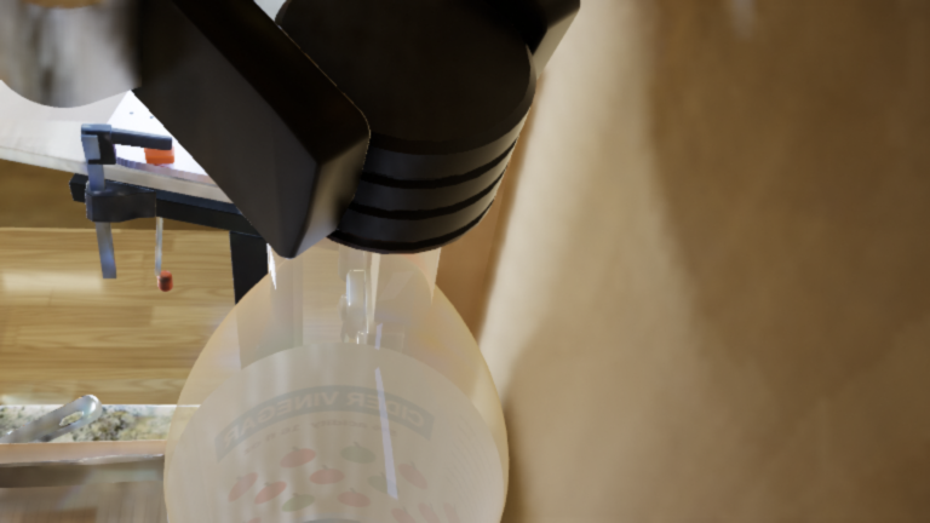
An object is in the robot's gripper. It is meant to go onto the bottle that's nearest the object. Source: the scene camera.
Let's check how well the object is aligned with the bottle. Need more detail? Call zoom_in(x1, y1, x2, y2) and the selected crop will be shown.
zoom_in(90, 0, 540, 450)
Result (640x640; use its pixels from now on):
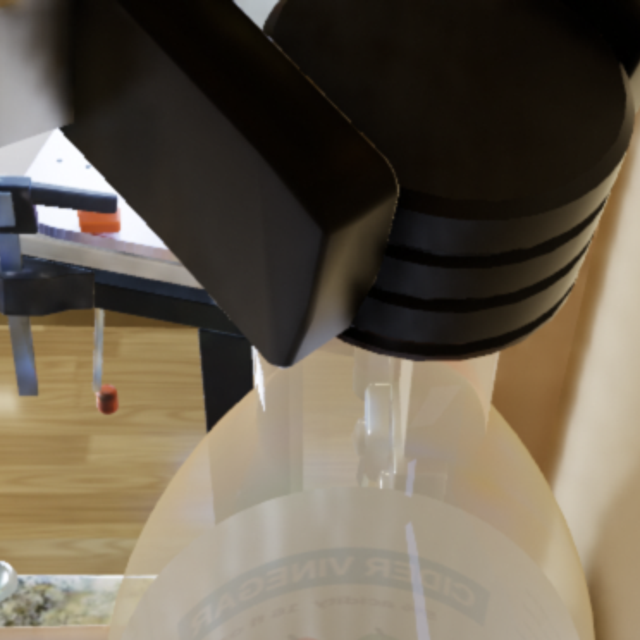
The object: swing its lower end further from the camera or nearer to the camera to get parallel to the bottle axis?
Nearer
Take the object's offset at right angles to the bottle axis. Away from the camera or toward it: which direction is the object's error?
Toward the camera.
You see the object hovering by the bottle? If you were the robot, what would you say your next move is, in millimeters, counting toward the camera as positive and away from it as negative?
-4.1 mm
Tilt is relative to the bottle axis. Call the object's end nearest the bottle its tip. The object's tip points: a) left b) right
a
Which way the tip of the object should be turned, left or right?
It should be turned to the right.
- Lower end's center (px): (417, 226)
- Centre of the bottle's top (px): (379, 309)
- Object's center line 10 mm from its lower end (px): (435, 147)
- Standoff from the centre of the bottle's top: 15.1 mm
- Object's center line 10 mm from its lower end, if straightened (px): (425, 136)
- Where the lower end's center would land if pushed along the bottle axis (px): (407, 341)
